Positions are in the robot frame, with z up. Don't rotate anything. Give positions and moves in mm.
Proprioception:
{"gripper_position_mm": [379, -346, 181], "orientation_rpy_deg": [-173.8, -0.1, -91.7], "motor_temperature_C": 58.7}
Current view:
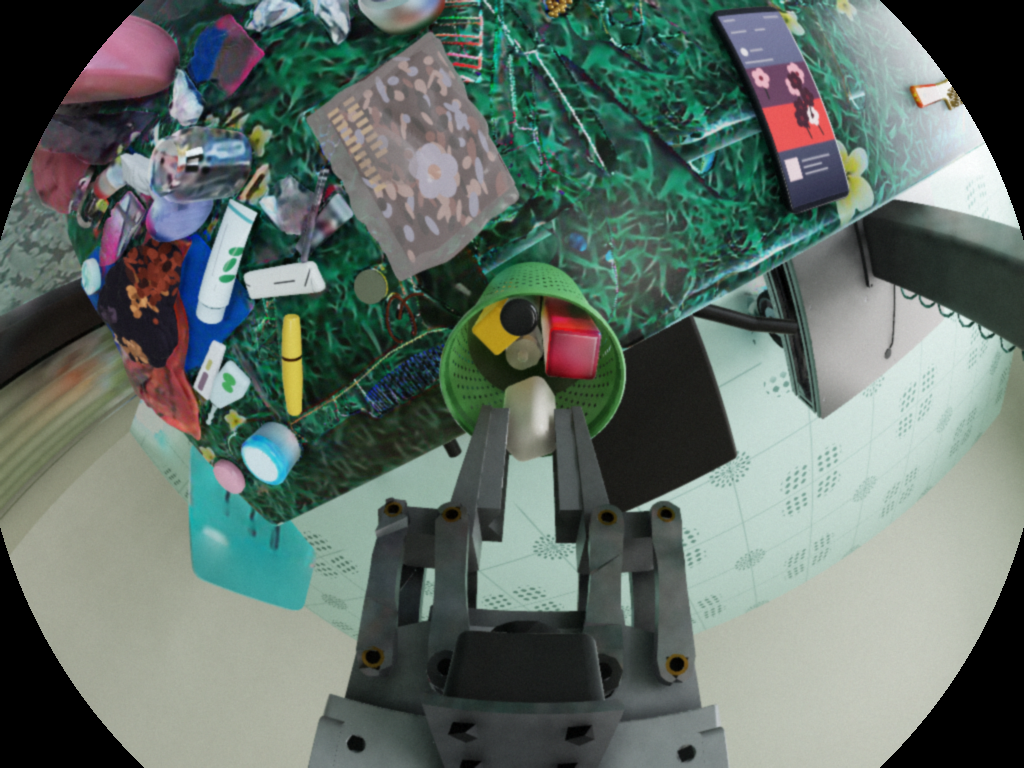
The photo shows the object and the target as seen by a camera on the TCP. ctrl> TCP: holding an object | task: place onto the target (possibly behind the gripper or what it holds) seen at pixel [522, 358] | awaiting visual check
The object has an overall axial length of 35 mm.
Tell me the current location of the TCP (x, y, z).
[379, -346, 181]
